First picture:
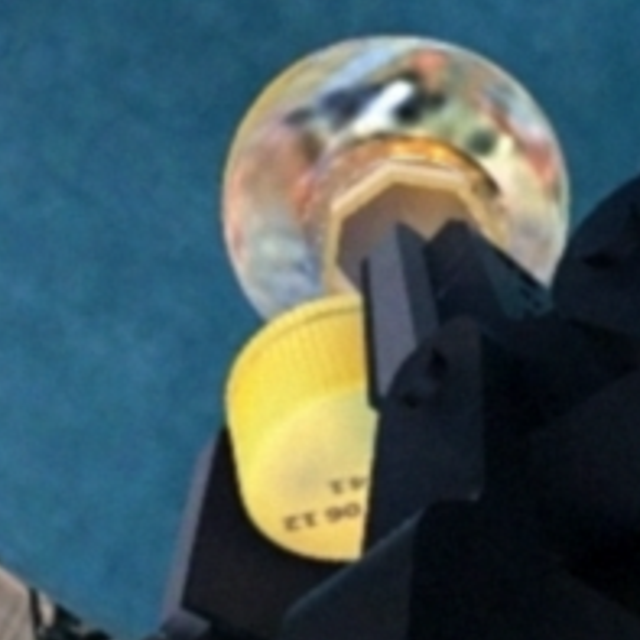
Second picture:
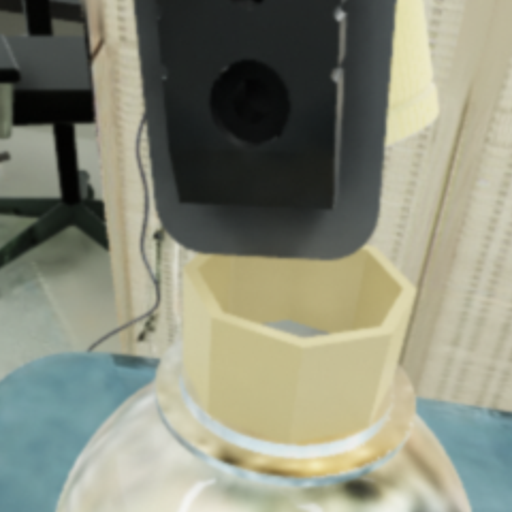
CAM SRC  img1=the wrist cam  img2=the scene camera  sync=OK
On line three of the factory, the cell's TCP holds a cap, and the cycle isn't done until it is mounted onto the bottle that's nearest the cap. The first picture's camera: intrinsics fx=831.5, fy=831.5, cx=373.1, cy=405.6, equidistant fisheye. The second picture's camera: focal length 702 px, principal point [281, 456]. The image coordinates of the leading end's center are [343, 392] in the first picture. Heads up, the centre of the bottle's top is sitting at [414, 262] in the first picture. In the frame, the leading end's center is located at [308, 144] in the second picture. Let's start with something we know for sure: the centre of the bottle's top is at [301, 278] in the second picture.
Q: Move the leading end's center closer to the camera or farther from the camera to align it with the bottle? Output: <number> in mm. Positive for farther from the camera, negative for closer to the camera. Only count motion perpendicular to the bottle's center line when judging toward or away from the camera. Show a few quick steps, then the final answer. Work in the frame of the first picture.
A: The first picture: leading end at [343, 392], bottle at [414, 262]
The second picture: leading end at [308, 144], bottle at [301, 278]
Let g be the gap along the axis, d the offset away from the first picture's camera, and s the offset to the right in the first picture
s ≈ -10.5 mm
In the first picture it looks 13.6 mm out along the axis: 0.22 g + 0.95 d + 0.21 s = 13.6
In the second picture it looks 15.5 mm out along the axis: 0.87 g + 0.38 d - 0.31 s = 15.5
Solving: g = 7.6 mm, d = 14.9 mm
=> -14.9
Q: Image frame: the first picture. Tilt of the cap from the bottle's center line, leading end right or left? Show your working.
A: Leading end at [343, 392]
10 mm back along its center line: [359, 444]
If it were straight, that would be at [342, 422]
The difference has a component of 15.1 px right
At about 8.29 px/mm, that's 15.1 / 8.29 = 1.8 mm
Its back end leans asin(1.8 / 10) = 10° that way, so its leading end points left
=> Left
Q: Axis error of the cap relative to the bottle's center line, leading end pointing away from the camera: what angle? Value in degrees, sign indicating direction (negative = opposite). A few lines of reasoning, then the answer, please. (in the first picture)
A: If it were straight, the cap would be seen about 21° from end-on
It's seen about 42° from end-on
Its back end leans 42 - 21 = 21° farther from the camera, so its leading end points closer to the camera
=> -21
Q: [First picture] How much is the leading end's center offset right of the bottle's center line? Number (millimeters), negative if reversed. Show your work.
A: Leading end at [343, 392], bottle at [414, 262]
Gap along the axis ≈ 7.6 mm
Pushed straight on, it lands at [344, 372]
Its miss has a component of 77.5 px left
Scale that way ≈ 7.36 px/mm
Offset = 77.5 / 7.36 = 10.5 mm
=> -10.5
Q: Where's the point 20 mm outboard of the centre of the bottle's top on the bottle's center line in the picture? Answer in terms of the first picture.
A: [425, 301]
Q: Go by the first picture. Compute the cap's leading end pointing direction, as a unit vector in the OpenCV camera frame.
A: [-0.22, -0.65, 0.73]
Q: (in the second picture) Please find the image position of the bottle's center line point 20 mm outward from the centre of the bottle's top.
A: [329, 78]
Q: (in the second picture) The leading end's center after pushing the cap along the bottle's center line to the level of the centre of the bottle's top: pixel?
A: [300, 205]
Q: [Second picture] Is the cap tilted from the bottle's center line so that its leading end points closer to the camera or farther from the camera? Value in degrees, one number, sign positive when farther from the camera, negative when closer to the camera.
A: -9
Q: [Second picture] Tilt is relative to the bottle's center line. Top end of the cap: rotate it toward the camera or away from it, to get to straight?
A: Toward
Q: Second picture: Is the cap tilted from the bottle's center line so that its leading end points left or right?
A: Right
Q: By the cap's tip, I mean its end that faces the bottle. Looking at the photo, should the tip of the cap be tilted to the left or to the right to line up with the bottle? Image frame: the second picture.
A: To the left.
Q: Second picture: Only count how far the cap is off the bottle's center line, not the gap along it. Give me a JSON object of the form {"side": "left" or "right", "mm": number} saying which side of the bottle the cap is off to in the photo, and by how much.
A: {"side": "left", "mm": 1.2}
